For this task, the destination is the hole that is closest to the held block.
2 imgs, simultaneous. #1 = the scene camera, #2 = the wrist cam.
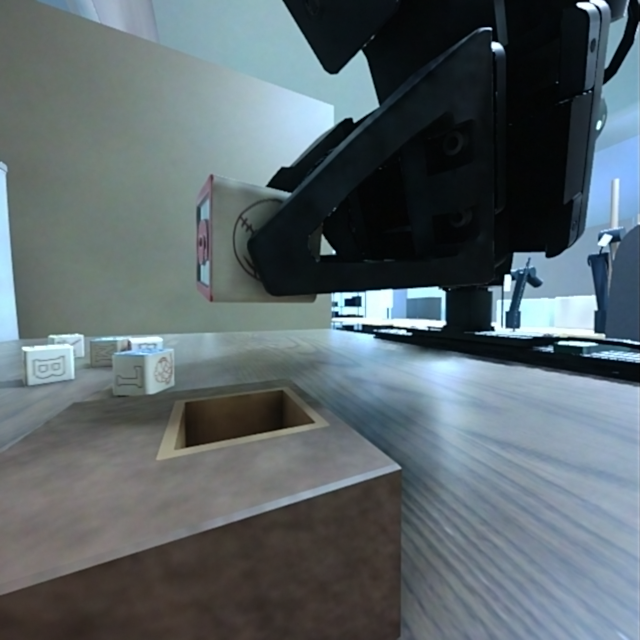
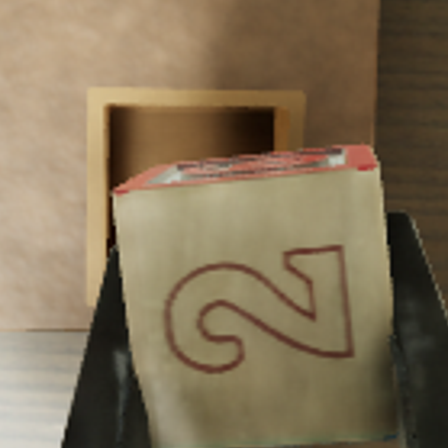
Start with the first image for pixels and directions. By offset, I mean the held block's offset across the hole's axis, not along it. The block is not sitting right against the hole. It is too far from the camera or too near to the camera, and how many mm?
Too far from the camera, by 10 mm.
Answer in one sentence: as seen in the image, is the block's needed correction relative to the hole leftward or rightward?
Its needed correction is leftward.
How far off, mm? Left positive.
-3 mm
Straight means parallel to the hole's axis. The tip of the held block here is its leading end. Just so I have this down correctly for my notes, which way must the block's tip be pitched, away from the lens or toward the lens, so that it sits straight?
Toward
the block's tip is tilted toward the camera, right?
no
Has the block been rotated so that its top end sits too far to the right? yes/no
yes
